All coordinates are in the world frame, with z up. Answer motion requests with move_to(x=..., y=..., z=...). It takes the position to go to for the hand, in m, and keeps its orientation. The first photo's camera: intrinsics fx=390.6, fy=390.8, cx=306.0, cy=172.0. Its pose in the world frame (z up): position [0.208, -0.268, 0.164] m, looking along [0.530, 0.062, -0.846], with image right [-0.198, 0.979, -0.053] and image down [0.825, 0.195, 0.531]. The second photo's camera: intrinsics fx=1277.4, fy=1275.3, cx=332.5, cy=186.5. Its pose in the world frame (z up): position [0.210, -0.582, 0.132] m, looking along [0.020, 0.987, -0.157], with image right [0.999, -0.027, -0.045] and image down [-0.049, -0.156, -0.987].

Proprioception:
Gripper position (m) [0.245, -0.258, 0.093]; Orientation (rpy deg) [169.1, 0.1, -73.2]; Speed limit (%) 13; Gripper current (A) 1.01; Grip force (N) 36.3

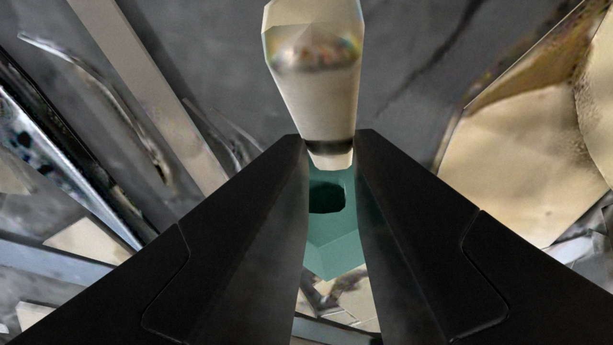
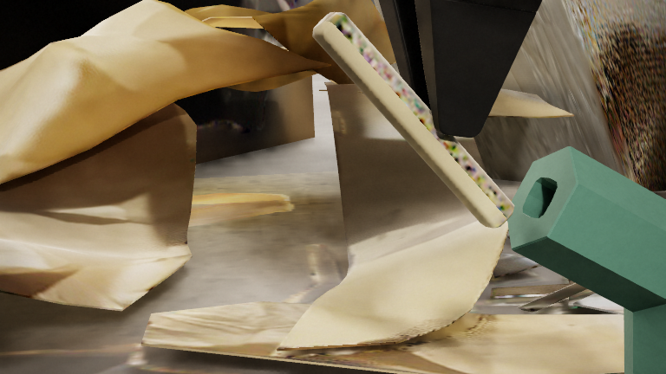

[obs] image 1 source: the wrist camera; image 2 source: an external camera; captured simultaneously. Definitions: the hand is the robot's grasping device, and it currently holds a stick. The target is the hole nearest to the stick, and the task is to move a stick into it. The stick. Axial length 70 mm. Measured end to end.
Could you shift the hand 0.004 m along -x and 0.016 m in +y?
move_to(x=0.241, y=-0.242, z=0.093)
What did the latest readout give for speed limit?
13%
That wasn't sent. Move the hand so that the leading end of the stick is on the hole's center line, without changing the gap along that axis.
move_to(x=0.250, y=-0.260, z=0.101)
